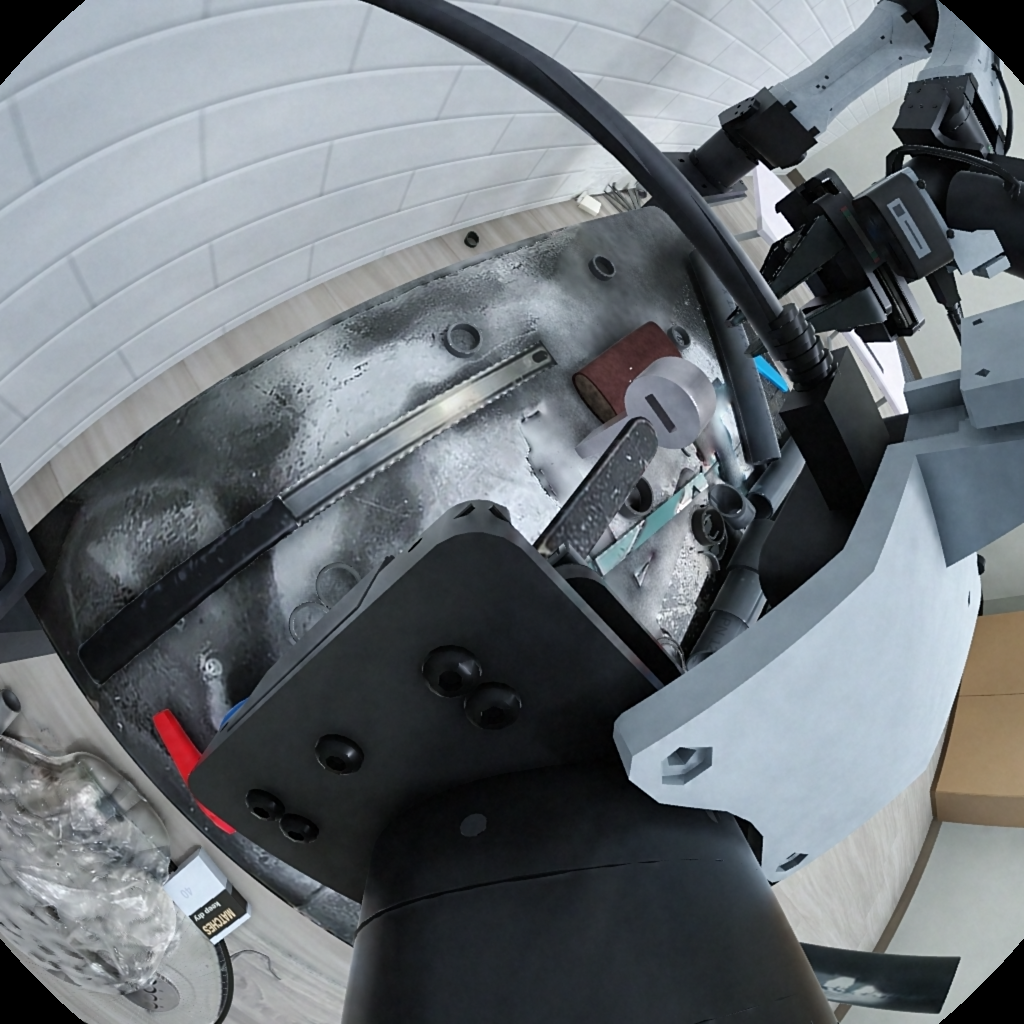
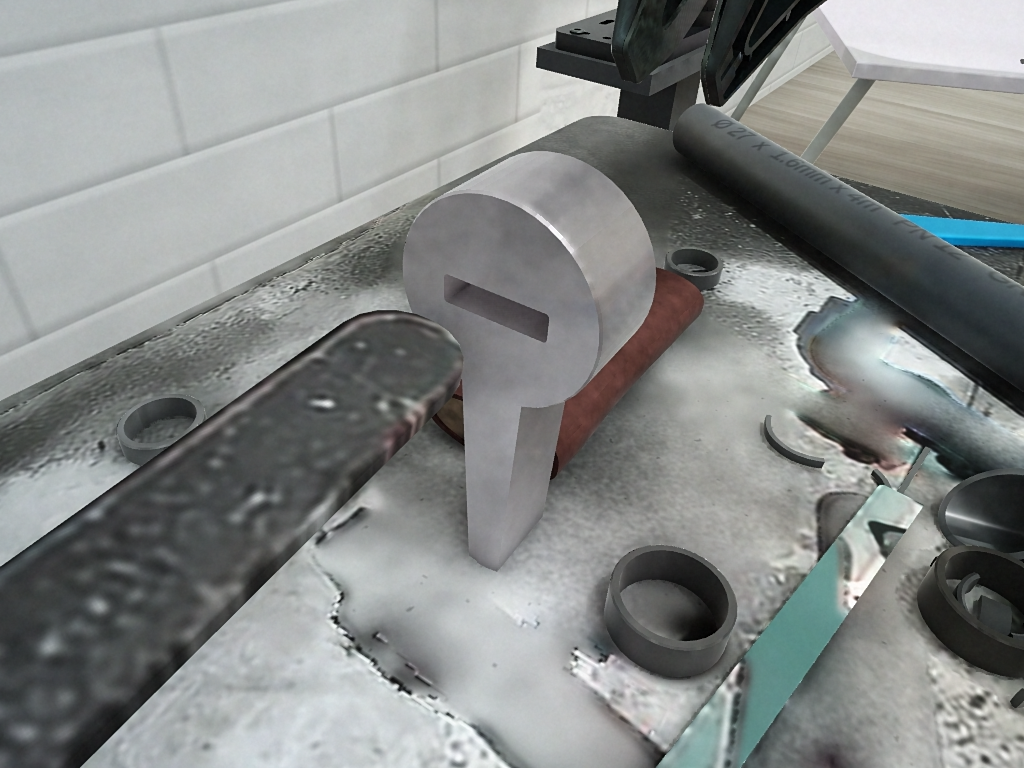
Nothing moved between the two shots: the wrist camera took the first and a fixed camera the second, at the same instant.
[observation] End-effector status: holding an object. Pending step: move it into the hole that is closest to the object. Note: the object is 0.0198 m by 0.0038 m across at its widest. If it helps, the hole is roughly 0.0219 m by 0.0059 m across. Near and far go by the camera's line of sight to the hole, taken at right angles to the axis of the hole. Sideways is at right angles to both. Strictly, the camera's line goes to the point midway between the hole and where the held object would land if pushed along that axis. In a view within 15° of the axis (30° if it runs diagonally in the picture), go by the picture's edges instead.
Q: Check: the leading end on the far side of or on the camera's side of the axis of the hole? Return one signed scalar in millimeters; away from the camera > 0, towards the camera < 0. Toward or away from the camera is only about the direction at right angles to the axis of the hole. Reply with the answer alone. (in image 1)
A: -4

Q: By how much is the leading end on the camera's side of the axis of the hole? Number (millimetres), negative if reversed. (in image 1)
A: 4

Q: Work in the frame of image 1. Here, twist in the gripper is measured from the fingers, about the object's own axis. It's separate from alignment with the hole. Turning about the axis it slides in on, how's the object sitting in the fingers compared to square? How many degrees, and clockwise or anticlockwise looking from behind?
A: 8 degrees clockwise

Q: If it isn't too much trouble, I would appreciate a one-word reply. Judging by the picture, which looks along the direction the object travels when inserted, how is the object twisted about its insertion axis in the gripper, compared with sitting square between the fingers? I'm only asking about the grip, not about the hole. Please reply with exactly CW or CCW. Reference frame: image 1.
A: CW

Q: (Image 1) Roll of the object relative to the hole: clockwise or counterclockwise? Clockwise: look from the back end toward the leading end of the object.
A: Clockwise

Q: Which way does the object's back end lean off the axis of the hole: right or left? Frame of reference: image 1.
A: Right

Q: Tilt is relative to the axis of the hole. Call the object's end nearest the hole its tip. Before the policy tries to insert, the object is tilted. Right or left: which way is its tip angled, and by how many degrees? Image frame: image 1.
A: Left, 5 degrees
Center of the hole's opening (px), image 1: [661, 413]
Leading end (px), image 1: [650, 426]
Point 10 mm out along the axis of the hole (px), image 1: [651, 424]
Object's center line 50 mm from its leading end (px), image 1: [598, 499]
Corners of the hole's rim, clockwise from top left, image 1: [644, 397], [652, 393], [677, 429], [669, 433]
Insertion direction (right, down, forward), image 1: [0.64, -0.62, 0.44]
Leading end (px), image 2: [433, 329]
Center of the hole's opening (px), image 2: [494, 307]
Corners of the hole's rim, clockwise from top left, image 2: [443, 273], [549, 315], [546, 343], [443, 300]
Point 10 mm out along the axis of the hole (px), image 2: [460, 334]
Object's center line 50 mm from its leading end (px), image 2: [179, 541]
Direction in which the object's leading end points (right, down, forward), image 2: [0.47, -0.51, 0.72]
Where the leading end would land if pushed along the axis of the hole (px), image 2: [490, 286]
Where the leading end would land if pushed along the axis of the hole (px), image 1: [665, 409]

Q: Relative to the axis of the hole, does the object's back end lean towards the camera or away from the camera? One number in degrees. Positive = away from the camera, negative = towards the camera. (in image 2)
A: -4
